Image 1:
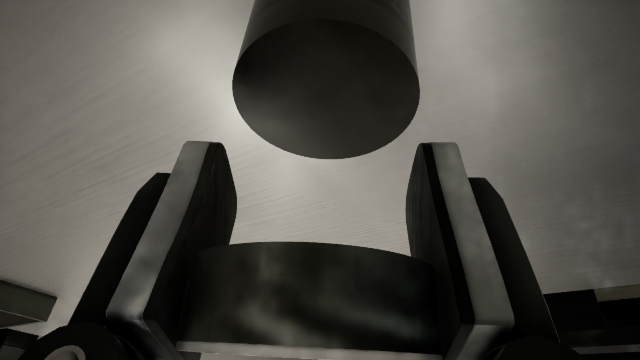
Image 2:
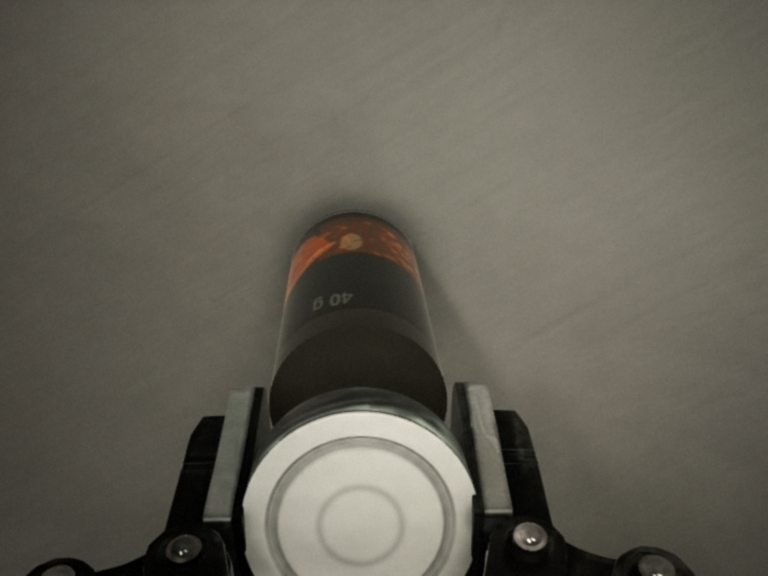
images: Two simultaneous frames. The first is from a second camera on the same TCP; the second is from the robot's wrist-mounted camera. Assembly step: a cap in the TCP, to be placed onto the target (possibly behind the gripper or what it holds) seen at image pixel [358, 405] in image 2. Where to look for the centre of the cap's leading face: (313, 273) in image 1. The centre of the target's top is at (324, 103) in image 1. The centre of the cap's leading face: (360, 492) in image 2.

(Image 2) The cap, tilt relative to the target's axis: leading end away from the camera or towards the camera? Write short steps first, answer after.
Leading end at (360, 492)
10 mm back along its center line: (360, 518)
If it were straight, that would be at (361, 527)
The difference has a component of 8.7 px towards the camera
At about 4.78 px/mm, that's 8.7 / 4.78 = 1.8 mm
Its tail end leans asin(1.8 / 10) = 10° that way, so its leading end points away from the camera
Answer: away
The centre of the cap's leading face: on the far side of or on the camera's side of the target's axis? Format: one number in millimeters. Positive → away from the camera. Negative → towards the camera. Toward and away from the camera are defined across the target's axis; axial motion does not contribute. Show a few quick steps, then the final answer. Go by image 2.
Image 2: leading end at (360, 492), target at (358, 405)
Image 1: leading end at (313, 273), target at (324, 103)
Let g be the gap along the axis, d the offset away from image 2's camera, and s the offset to the right in image 2
s ≈ -0.2 mm
In image 2 it looks 15.7 mm out along the axis: 0.5 g + 0.86 d = 15.7
In image 1 it looks 28.5 mm out along the axis: 0.7 g - 0.71 d + 0.06 s = 28.5
Solving: g = 37.3 mm, d = -3.4 mm
Answer: -3.4
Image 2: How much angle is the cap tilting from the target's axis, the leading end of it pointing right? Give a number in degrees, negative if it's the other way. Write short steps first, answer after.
Leading end at (360, 492)
10 mm back along its center line: (360, 518)
If it were straight, that would be at (361, 527)
The difference has a component of 0.5 px left
At about 5.83 px/mm, that's 0.5 / 5.83 = 0.1 mm
Its tail end leans asin(0.1 / 10) = 1° that way, so its leading end points right
Answer: 1
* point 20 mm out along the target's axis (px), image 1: (318, 178)
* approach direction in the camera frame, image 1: [0.06, -0.82, 0.57]
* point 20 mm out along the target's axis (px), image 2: (360, 455)
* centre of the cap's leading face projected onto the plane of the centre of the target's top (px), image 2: (357, 392)
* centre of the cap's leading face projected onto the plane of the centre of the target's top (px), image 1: (325, 114)
